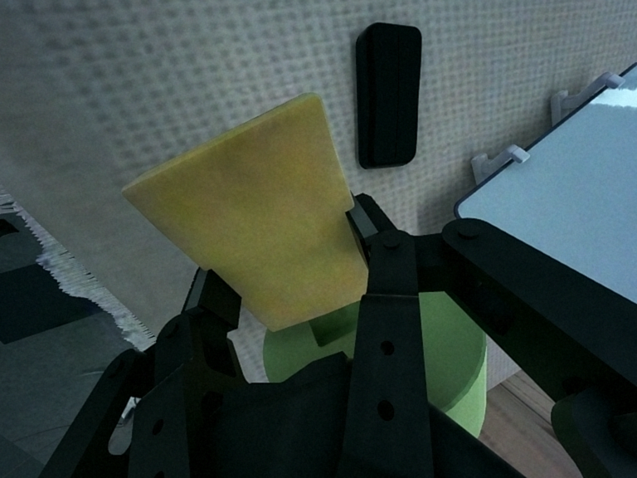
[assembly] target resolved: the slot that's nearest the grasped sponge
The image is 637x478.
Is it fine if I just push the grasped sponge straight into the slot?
Not yet. Swing the grasped sponge's rear end 6.8° right and 15.6° to the far side, pivoting on its leading end. Turn it 14.7° counterclockwise, as seen from its rear end. Shift the grasped sponge 20 mm right and 6 mm to the far side. Then push it straight in.

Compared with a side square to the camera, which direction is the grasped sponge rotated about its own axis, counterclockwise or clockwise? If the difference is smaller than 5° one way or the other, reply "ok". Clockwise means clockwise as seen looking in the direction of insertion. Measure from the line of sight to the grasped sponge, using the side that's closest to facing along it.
clockwise
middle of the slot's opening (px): (357, 309)
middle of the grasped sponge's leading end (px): (322, 295)
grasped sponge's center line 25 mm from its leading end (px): (306, 271)
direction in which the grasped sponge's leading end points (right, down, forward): [0.36, 0.72, 0.59]

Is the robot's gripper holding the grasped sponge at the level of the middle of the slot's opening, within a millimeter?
no
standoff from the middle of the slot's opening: 24 mm
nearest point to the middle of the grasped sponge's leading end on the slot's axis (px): (349, 281)
